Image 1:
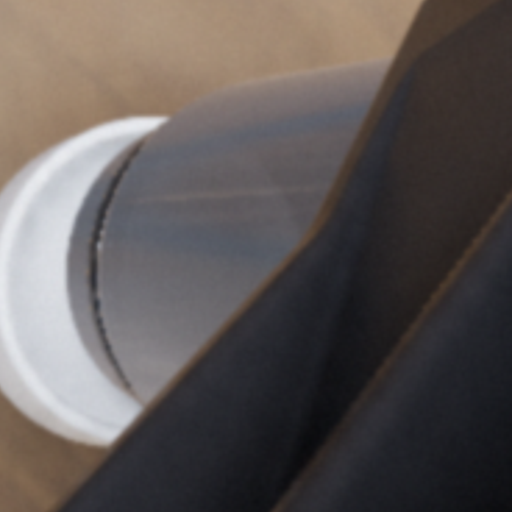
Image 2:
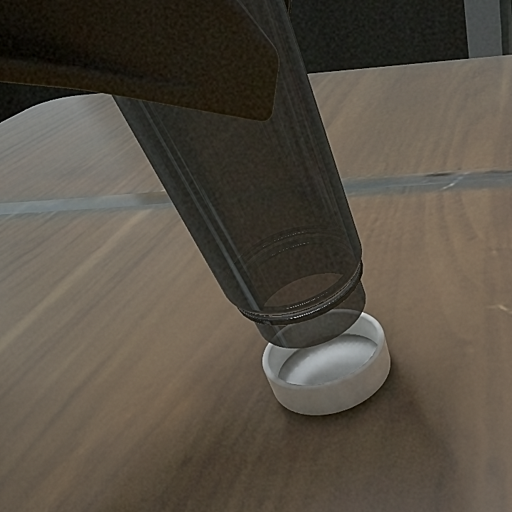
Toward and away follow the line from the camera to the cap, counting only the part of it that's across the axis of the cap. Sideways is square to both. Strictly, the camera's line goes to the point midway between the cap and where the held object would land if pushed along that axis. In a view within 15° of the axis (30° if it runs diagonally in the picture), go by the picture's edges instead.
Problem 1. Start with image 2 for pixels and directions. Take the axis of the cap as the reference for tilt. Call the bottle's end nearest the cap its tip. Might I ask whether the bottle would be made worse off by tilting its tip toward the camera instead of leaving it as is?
No
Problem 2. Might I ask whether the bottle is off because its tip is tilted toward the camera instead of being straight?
No
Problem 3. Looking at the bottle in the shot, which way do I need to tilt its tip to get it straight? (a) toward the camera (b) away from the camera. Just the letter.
a
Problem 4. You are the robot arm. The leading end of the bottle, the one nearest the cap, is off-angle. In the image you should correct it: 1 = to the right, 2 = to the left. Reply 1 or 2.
2
